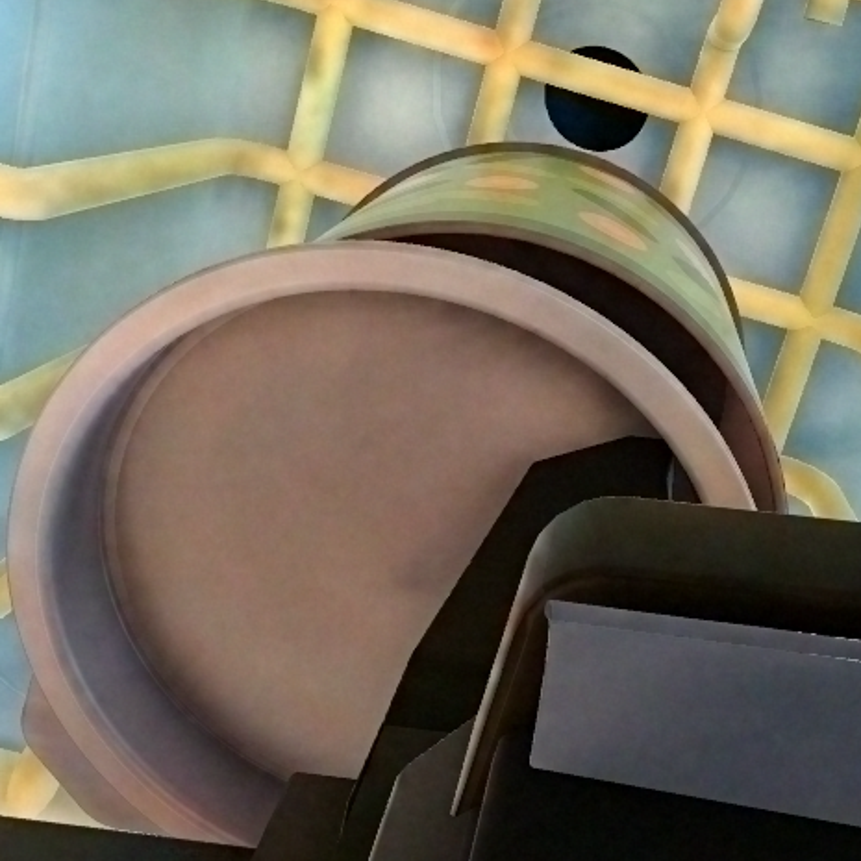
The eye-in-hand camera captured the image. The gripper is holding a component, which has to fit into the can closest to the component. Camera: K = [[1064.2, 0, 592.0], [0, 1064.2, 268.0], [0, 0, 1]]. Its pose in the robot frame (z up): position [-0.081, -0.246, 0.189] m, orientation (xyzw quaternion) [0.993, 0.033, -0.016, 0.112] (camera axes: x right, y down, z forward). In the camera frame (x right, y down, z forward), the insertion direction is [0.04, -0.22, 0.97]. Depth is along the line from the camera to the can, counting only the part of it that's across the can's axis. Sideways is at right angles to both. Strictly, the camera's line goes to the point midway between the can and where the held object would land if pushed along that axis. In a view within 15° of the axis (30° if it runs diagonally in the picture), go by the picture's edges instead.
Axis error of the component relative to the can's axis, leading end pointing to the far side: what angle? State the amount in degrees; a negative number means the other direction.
-4
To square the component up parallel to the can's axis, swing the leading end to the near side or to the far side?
far side
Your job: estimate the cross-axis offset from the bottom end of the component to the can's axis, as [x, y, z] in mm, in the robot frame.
[4.3, -0.4, 0.0]
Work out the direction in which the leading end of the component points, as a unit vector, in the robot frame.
[0.02, 0.07, -1.00]
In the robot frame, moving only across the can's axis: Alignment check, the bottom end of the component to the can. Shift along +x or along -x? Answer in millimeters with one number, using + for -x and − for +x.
-4.3
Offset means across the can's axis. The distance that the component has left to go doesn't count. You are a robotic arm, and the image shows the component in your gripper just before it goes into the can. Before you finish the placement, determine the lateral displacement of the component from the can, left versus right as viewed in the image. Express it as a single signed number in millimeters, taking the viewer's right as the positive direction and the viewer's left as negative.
-4.2 mm
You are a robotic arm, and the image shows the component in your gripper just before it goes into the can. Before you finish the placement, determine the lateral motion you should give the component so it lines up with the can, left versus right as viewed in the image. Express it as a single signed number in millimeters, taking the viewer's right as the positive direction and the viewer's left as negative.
+4.2 mm
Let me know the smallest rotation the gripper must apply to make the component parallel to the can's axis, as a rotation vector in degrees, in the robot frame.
[-4, 1, 0]
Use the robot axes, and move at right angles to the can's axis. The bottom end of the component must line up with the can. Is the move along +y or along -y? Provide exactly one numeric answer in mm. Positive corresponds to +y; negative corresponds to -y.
-0.4
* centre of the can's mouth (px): (461, 539)
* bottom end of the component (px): (409, 550)
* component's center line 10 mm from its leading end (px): (382, 614)
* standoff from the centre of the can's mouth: 3.8 mm
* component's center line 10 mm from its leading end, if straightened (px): (385, 607)
